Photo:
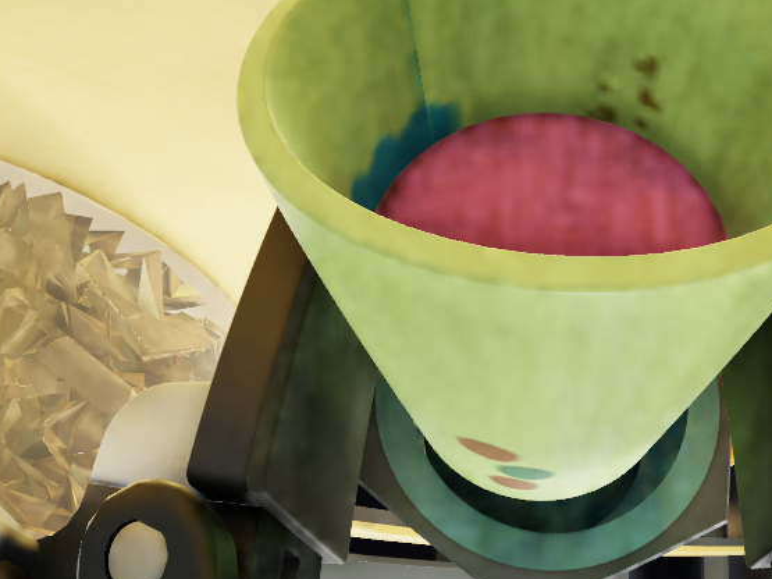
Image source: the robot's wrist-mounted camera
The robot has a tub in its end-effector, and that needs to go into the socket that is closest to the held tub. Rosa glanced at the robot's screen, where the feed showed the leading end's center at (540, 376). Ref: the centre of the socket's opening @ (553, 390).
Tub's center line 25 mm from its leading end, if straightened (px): (566, 300)
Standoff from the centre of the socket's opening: 2.7 mm
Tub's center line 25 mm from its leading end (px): (547, 274)
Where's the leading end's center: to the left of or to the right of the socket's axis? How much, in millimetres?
Left, 2.4 mm
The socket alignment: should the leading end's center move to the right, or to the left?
Right
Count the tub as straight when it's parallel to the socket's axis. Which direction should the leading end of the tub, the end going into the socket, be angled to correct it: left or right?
left
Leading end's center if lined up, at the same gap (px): (555, 384)
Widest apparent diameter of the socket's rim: 279 px
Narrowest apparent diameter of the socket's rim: 264 px
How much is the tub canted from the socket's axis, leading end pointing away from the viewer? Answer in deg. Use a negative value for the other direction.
-5.2
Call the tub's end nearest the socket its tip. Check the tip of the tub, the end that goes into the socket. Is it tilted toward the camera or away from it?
Toward the camera
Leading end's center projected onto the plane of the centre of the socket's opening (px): (538, 382)
